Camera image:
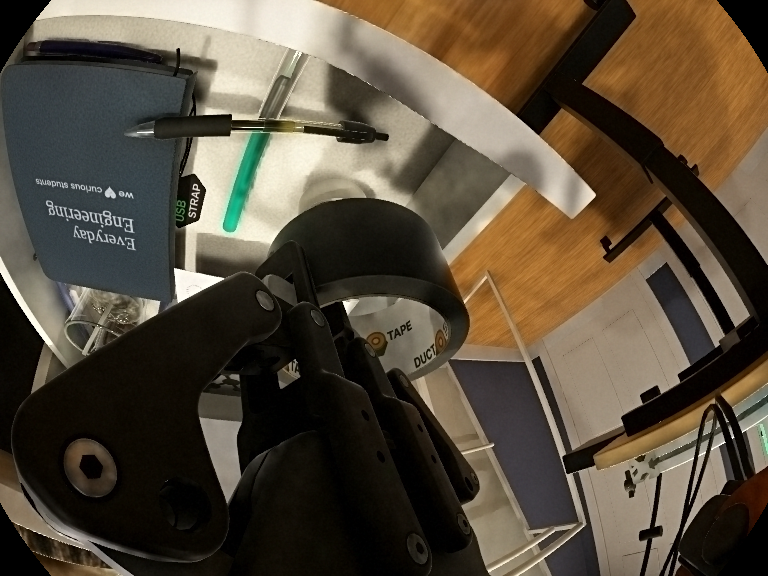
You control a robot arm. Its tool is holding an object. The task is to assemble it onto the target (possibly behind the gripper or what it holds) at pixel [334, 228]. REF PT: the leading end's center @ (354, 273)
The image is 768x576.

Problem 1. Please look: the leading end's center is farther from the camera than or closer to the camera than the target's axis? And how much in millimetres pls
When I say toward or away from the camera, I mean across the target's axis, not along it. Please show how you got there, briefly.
Leading end at (354, 273), target at (334, 228)
Gap along the axis ≈ 40.7 mm
Pushed straight on, it lands at (347, 224)
Its miss has a component of 3.2 px closer to the camera
Scale that way ≈ 1.17 px/mm
Offset = 3.2 / 1.17 = 2.7 mm
Final answer: 2.7 mm closer
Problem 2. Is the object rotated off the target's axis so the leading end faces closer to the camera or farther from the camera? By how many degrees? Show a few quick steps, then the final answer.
If it were straight, the object would be seen about 51° from end-on
It's seen about 46° from end-on
Its rear end leans 51 - 46 = 5° closer to the camera, so its leading end points farther from the camera
Final answer: 5° farther
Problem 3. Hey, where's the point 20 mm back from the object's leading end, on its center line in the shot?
(357, 302)
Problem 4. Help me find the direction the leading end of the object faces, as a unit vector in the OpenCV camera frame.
[-0.15, -0.75, 0.64]
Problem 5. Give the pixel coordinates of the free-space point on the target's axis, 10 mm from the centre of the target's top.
(335, 239)
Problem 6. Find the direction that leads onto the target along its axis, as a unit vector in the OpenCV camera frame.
[-0.17, -0.80, 0.58]
